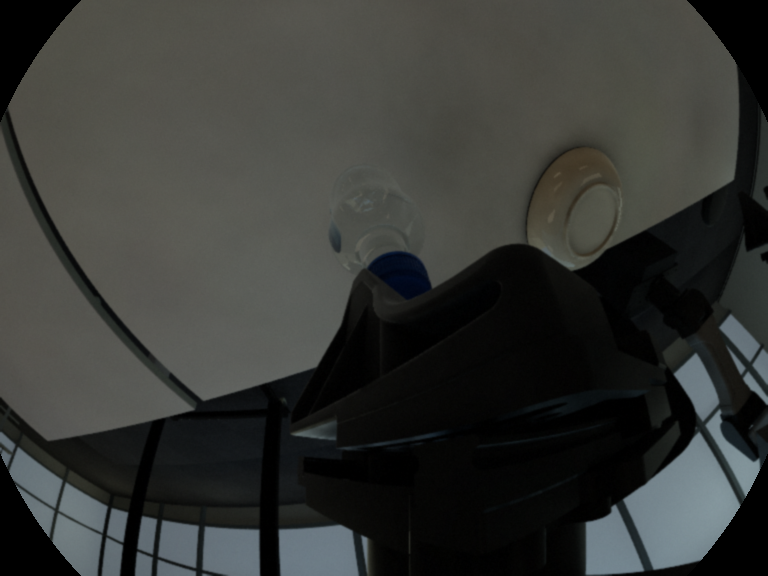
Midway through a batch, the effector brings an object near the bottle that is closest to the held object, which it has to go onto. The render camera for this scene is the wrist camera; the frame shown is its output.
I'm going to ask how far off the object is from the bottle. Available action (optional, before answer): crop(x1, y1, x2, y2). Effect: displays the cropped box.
crop(340, 220, 440, 320)
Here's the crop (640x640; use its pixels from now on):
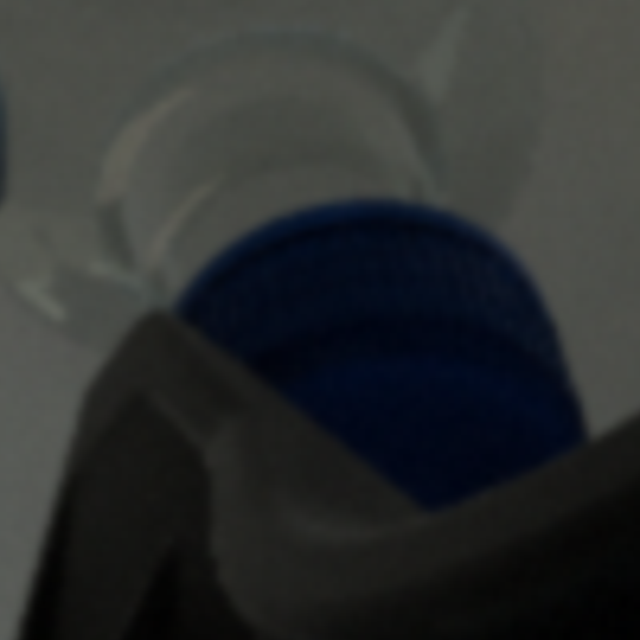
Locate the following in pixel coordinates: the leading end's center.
[354, 368]
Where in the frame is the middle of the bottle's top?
[304, 286]
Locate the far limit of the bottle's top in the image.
[347, 412]
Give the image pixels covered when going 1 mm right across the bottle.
12.1
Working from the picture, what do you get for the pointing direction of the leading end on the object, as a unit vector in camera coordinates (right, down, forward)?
[-0.11, -0.64, 0.76]
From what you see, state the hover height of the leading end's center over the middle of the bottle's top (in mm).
9 mm
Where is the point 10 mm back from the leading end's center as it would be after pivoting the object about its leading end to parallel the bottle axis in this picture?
[379, 438]
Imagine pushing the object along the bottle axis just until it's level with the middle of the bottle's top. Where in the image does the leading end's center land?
[333, 309]
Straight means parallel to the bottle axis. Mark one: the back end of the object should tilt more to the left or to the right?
right
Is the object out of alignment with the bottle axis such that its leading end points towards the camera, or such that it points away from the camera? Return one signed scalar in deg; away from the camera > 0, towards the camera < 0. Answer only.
-4
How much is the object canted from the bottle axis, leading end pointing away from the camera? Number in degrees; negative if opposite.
-4
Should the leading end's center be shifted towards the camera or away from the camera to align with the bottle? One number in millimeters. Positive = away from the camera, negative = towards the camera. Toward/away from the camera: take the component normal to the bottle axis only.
-3
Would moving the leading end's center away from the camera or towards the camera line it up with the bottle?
Towards
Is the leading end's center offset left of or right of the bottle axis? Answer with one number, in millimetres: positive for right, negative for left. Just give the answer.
2
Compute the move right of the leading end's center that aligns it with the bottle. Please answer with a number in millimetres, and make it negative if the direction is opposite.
-2
